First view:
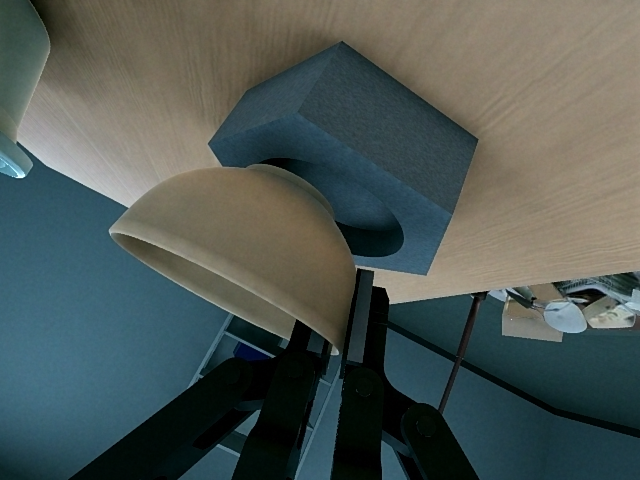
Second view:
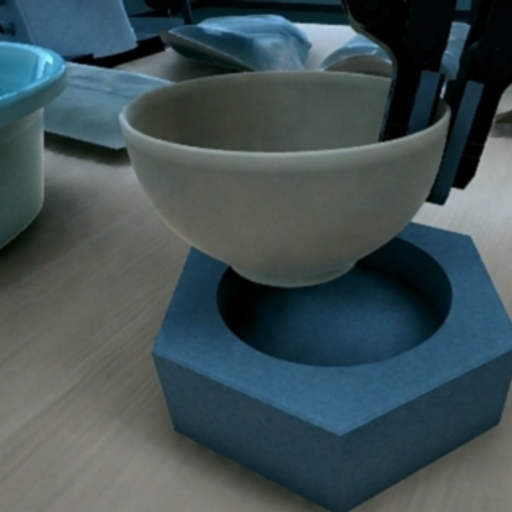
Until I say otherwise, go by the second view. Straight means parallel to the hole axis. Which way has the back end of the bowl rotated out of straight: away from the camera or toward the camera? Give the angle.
Away from the camera, 3°
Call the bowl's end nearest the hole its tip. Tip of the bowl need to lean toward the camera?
No
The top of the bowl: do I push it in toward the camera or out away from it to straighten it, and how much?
In toward the camera, 3 degrees
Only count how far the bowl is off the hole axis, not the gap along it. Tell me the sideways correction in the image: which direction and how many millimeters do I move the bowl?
Right, 14.0 mm
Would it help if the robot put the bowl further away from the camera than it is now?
No
